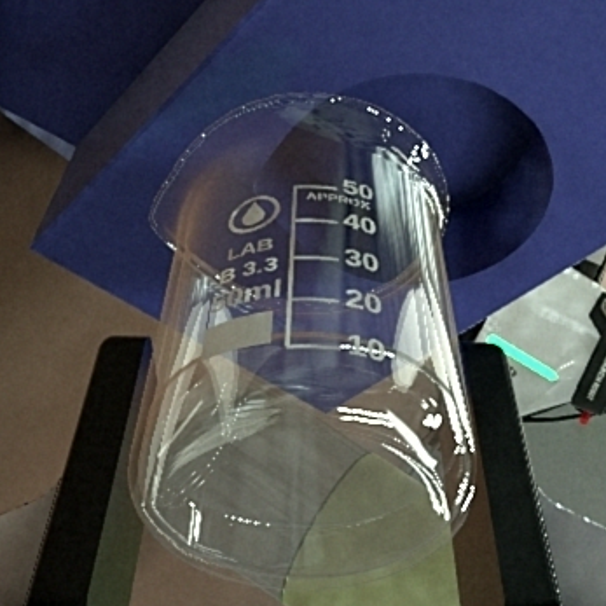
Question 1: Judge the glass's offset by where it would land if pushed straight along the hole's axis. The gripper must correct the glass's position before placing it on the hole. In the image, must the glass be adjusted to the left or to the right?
To the right

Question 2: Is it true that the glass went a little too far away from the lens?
Yes

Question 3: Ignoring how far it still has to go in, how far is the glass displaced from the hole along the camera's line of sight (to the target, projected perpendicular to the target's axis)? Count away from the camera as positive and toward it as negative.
+3 mm

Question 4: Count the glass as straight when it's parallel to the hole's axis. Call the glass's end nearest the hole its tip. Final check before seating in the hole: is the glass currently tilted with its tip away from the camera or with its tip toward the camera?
It is tilted with its tip 4.2° away from the camera.

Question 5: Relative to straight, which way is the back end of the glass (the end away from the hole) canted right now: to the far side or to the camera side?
Camera side

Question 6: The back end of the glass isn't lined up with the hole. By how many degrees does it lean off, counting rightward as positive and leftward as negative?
+3.4°

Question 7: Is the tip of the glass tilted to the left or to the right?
The tip is tilted to the left.
